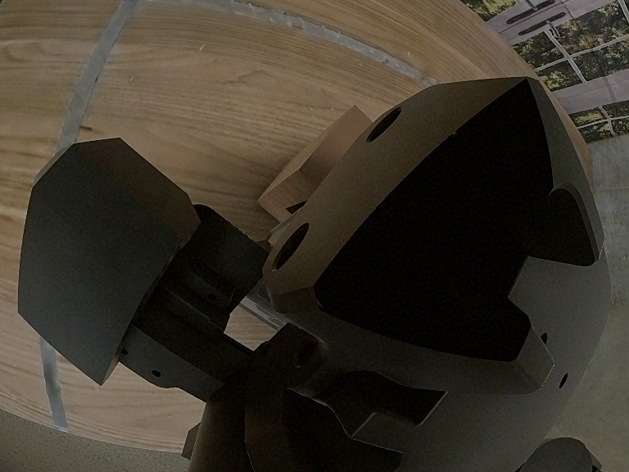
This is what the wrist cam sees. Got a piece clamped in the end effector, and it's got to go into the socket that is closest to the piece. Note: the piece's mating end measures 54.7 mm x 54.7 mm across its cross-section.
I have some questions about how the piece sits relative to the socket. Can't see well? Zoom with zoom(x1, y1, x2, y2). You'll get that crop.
zoom(200, 180, 420, 400)
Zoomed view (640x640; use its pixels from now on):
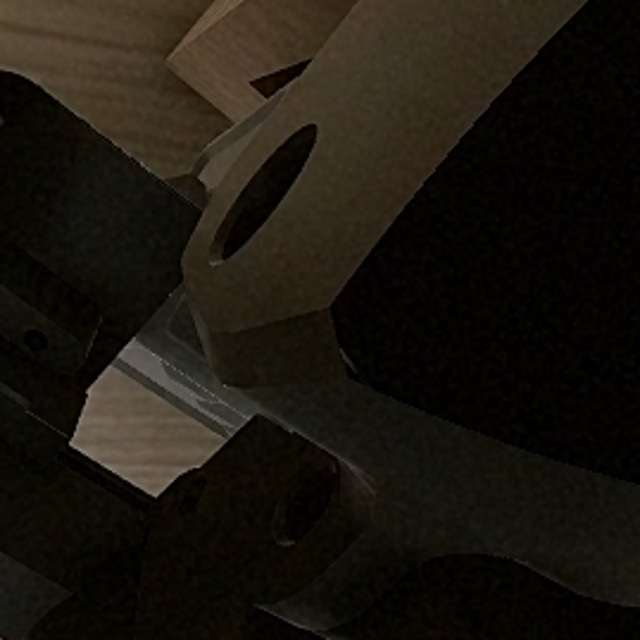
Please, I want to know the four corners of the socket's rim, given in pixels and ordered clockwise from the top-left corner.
(246, 82), (326, 52), (537, 241), (413, 223)
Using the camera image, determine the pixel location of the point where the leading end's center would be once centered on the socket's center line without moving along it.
(352, 191)
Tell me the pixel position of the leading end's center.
(351, 190)
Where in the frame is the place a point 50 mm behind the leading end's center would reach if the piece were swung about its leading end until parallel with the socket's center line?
(210, 384)
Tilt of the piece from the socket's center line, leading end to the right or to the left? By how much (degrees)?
Left, 5 degrees
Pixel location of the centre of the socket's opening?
(378, 154)
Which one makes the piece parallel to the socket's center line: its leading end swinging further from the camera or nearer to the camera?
Nearer
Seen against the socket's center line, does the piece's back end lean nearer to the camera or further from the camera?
Nearer
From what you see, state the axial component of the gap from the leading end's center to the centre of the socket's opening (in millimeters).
10.0 mm
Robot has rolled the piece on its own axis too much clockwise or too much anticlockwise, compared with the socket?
anticlockwise
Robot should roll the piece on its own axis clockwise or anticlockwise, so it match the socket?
clockwise
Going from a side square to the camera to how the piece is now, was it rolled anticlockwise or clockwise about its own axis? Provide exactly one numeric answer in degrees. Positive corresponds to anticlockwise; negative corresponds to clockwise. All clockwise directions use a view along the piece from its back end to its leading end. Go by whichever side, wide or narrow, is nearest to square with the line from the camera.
-18
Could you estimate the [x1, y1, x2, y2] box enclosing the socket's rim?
[246, 52, 537, 241]
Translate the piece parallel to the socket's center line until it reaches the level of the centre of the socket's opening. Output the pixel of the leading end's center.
(378, 153)
